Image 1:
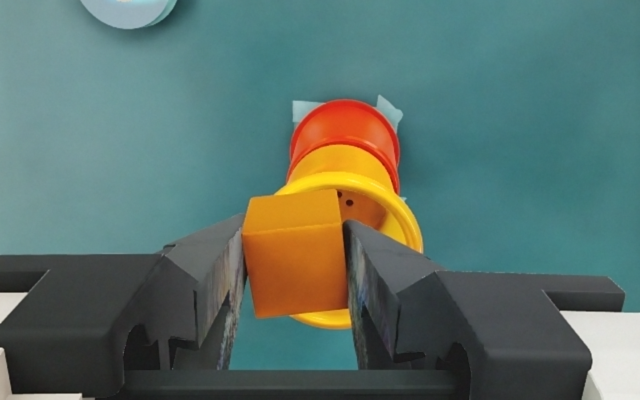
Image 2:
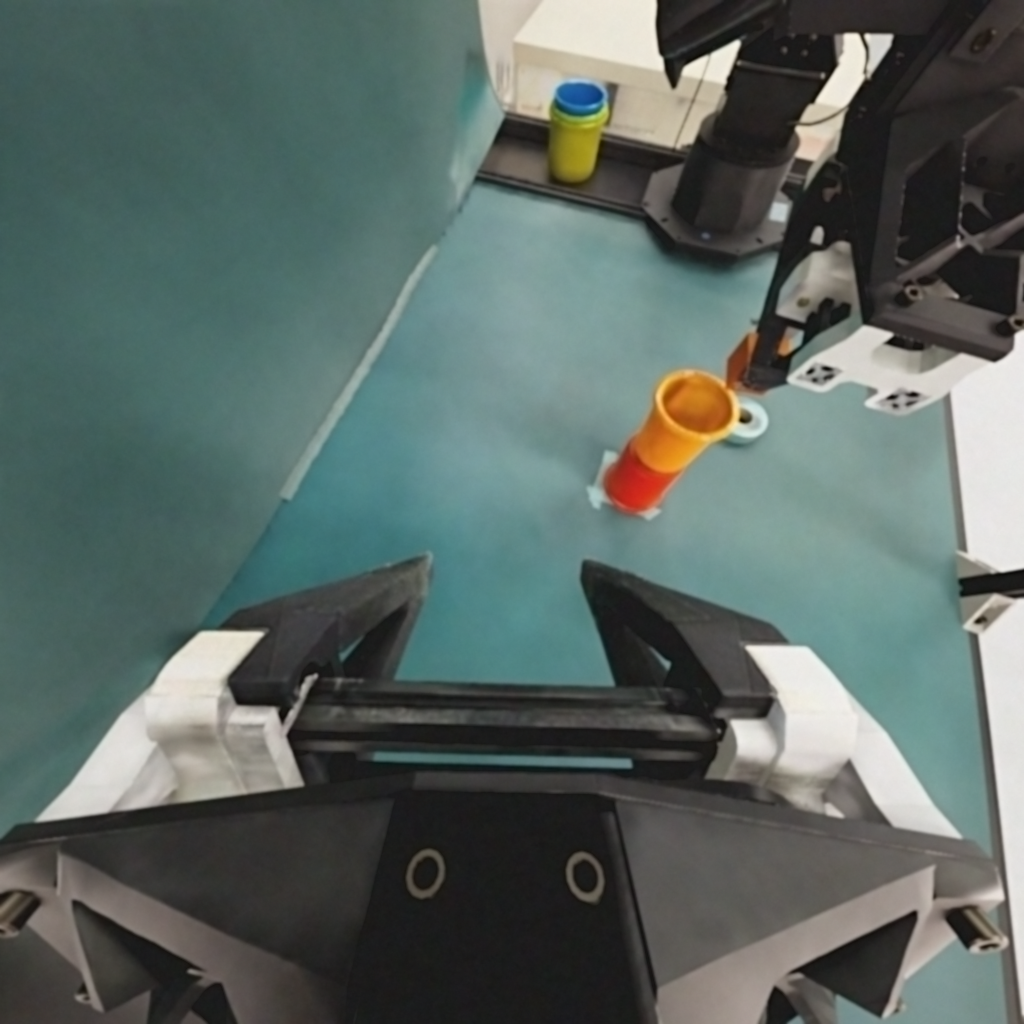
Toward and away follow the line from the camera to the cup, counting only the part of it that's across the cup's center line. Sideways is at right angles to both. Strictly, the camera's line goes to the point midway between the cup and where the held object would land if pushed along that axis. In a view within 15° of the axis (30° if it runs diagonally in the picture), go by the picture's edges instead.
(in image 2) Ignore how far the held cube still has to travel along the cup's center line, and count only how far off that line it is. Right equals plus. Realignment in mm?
-14.0 mm
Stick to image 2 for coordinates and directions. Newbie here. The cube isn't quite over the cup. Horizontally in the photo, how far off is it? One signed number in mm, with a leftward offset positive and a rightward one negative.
-14.0 mm
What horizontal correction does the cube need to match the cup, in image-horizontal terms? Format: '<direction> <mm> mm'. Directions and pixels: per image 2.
left 14.0 mm
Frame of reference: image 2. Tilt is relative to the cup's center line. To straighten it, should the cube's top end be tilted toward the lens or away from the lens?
Away from the lens, 4 degrees.
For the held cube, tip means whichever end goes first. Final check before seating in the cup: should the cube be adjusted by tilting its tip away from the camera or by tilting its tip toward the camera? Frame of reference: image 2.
It should be adjusted by tilting its tip 4° toward the camera.
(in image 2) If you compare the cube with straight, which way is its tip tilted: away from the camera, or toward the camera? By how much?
Away from the camera, 4 degrees
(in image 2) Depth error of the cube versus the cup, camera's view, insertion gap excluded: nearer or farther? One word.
farther
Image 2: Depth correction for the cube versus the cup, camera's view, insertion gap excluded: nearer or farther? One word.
nearer
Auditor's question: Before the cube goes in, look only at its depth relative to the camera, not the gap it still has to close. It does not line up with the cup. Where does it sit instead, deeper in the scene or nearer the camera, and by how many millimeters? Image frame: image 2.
Deeper in the scene, 17.0 mm
